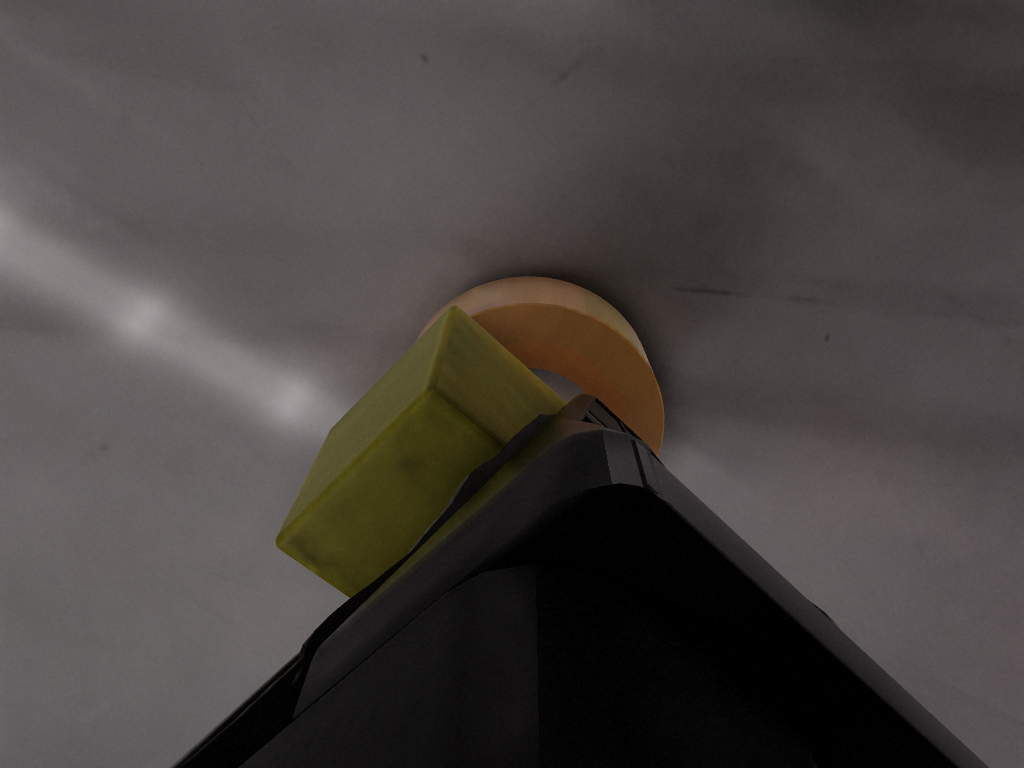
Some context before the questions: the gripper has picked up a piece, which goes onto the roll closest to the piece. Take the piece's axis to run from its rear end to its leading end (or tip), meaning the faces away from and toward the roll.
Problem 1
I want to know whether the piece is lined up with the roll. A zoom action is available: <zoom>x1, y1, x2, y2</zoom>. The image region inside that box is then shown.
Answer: <zoom>240, 120, 810, 690</zoom>
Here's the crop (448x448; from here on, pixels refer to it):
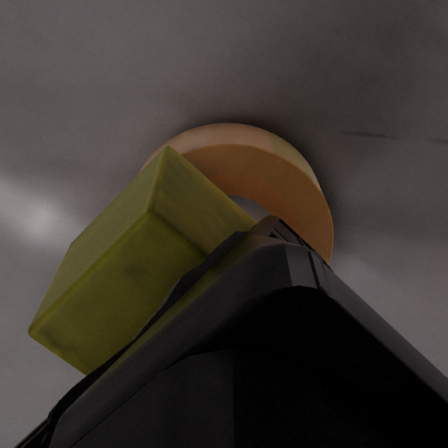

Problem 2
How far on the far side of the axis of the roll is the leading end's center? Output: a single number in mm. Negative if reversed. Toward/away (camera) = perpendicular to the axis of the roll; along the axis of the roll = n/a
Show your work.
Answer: Leading end at [224, 284], roll at [227, 244]
Gap along the axis ≈ 21.4 mm
Pushed straight on, it lands at [223, 234]
Its miss has a component of 10.3 px towards the camera
Scale that way ≈ 3.64 px/mm
Offset = 10.3 / 3.64 = 2.8 mm
So: -2.8

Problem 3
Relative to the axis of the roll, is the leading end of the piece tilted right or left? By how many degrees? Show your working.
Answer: Leading end at [224, 284]
10 mm back along its center line: [225, 313]
If it were straight, that would be at [225, 314]
The difference has a component of 0.7 px left
At about 5.28 px/mm, that's 0.7 / 5.28 = 0.1 mm
Its rear end leans asin(0.1 / 10) = 1° that way, so its leading end points right
So: right, 1°

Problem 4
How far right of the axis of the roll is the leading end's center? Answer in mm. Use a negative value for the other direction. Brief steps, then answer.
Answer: Leading end at [224, 284], roll at [227, 244]
Gap along the axis ≈ 21.4 mm
Pushed straight on, it lands at [223, 234]
Its miss has a component of 3.8 px left
Scale that way ≈ 4.16 px/mm
Offset = 3.8 / 4.16 = 0.9 mm
So: -0.9

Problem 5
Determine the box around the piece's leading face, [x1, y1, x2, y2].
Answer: [68, 141, 371, 399]

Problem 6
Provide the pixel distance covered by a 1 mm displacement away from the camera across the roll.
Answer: 3.6

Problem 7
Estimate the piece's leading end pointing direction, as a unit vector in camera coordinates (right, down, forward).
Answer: [0.01, -0.42, 0.91]

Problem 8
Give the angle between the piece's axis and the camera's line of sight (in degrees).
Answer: 33°
